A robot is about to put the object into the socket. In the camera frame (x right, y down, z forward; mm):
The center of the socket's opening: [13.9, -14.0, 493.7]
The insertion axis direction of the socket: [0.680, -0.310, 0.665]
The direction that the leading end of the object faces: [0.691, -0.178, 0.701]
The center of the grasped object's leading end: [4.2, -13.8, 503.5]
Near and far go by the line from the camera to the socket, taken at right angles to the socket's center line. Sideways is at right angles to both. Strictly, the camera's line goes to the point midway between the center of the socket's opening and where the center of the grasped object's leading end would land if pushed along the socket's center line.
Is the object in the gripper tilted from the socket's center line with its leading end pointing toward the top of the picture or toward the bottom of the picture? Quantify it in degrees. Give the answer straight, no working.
down, 7 deg
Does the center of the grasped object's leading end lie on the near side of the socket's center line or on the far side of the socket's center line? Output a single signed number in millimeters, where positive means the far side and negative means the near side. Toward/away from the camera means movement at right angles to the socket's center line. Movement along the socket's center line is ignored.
13.3
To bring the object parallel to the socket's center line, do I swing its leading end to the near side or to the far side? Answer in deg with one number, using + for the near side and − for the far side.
3
